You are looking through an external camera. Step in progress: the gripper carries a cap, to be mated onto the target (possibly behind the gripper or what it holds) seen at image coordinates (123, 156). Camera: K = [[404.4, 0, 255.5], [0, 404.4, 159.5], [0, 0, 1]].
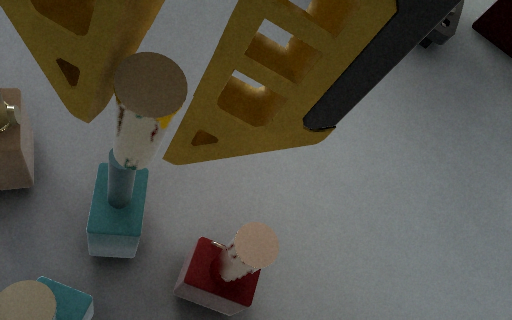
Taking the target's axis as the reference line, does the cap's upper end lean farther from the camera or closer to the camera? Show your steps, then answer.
If it were straight, the cap would be seen about 28° from end-on
It's seen about 18° from end-on
Its upper end leans 28 - 18 = 10° closer to the camera, so its leading end points farther from the camera
Answer: Closer

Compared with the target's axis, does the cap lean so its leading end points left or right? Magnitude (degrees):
2 deg left

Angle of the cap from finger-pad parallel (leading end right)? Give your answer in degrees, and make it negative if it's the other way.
0

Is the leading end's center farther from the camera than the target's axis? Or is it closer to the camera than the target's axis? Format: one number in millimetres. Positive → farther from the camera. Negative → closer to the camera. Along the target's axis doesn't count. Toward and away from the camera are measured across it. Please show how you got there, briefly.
Leading end at [134, 150], target at [123, 156]
Gap along the axis ≈ 12.3 mm
Pushed straight on, it lands at [132, 167]
Its miss has a component of 9.8 px closer to the camera
Scale that way ≈ 2.74 px/mm
Offset = 9.8 / 2.74 = 3.6 mm
Answer: -3.6
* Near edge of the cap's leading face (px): [132, 170]
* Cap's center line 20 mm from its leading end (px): [140, 126]
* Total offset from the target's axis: 4.8 mm
